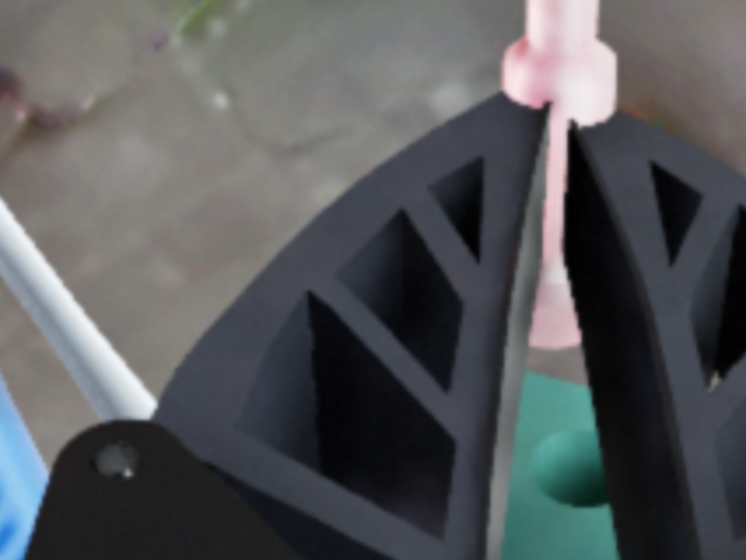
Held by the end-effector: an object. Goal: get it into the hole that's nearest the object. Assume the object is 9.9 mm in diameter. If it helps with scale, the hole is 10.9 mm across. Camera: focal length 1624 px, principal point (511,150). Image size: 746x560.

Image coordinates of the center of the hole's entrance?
(582,467)
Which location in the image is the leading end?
(549,315)
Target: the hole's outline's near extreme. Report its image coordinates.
(579,507)
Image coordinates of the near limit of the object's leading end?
(545,348)
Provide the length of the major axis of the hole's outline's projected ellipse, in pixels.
108 px
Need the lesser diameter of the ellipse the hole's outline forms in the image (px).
77 px
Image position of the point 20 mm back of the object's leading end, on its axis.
(556,143)
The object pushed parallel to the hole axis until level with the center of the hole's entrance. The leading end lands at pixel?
(539,443)
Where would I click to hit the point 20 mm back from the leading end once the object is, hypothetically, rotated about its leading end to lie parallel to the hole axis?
(562,145)
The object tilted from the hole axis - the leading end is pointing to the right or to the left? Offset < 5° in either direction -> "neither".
neither
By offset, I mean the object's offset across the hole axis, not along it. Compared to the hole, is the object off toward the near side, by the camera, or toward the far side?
Toward the far side, 3.0 mm.
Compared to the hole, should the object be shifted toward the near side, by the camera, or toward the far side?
Toward the near side, 3.0 mm.
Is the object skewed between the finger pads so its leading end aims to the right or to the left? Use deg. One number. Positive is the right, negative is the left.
0
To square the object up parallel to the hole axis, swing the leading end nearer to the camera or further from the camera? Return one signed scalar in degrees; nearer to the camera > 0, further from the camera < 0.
-1
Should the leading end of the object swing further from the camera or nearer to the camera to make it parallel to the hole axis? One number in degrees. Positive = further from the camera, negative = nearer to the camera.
1
